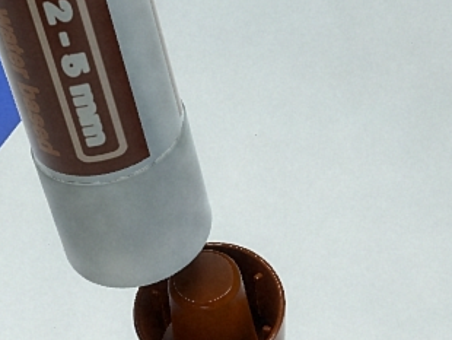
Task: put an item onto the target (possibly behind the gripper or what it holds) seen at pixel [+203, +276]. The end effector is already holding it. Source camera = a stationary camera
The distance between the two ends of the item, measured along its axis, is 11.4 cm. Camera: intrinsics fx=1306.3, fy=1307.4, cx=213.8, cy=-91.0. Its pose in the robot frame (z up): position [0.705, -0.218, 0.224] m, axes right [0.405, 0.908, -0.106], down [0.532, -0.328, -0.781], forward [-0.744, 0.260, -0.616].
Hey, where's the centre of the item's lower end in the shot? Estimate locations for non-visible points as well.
x=138, y=230
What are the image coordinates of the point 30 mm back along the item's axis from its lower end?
x=78, y=29
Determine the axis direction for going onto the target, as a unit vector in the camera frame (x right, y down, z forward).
[0.11, 0.78, 0.62]
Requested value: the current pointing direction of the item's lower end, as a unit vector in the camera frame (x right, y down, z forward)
[0.19, 0.84, 0.51]
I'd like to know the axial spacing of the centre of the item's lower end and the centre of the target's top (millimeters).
5.9 mm
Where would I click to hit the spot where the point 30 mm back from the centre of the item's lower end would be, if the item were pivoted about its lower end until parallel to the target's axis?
x=98, y=49
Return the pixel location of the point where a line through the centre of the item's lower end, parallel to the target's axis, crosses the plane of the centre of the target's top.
x=145, y=261
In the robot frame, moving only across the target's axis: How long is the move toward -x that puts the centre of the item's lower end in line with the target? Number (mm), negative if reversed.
-5.4
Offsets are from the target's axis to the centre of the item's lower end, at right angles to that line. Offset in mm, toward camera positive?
-4.0 mm
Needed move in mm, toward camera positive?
4.0 mm
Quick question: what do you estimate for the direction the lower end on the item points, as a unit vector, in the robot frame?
[0.14, 0.03, -0.99]
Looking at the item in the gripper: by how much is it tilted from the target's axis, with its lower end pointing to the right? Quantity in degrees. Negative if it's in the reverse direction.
3
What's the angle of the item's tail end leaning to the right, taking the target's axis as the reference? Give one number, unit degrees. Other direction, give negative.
-3
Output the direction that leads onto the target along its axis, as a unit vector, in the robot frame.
[0.00, 0.00, -1.00]
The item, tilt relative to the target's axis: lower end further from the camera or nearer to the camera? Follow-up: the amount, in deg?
Nearer, 8 degrees
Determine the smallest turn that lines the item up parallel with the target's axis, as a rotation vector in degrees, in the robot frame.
[-1, 8, 0]
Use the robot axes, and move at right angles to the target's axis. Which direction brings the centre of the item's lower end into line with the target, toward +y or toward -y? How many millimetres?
+y, 5.3 mm
